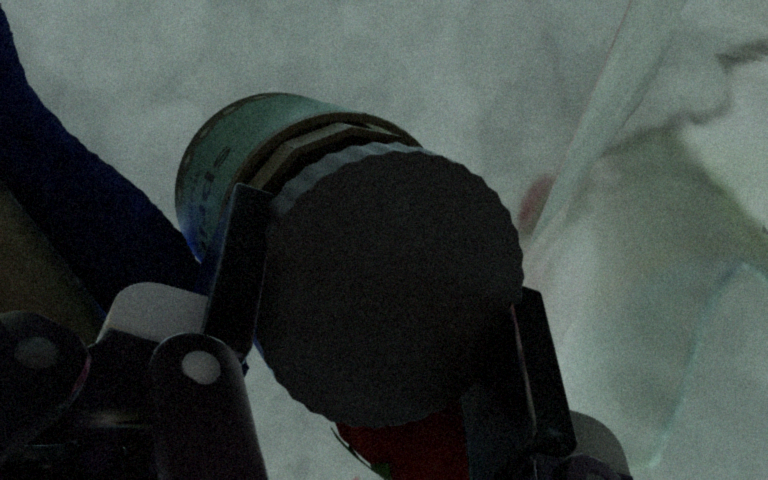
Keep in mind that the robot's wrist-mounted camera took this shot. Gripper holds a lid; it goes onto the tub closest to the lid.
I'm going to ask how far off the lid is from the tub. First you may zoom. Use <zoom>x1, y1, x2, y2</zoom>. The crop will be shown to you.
<zoom>180, 40, 620, 480</zoom>
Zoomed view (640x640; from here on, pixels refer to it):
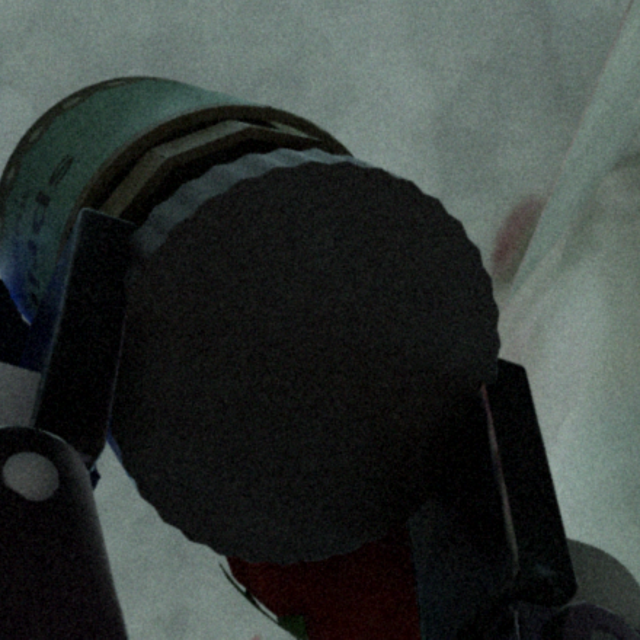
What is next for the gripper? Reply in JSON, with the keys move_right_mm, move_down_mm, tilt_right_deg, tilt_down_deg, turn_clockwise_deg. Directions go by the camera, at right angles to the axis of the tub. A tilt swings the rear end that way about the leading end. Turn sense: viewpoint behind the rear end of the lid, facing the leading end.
{"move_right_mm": -1.1, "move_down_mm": -4.8, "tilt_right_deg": 4, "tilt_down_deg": -1, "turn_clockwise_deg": 0}
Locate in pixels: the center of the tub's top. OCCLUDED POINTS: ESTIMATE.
[256, 295]
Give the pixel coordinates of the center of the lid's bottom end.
[285, 346]
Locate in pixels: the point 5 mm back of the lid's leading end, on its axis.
[300, 358]
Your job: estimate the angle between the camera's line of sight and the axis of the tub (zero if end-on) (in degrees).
27°
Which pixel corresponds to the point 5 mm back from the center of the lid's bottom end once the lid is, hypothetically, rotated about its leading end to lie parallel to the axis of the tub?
[302, 357]
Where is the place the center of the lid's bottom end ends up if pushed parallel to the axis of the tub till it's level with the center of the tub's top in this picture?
[264, 331]
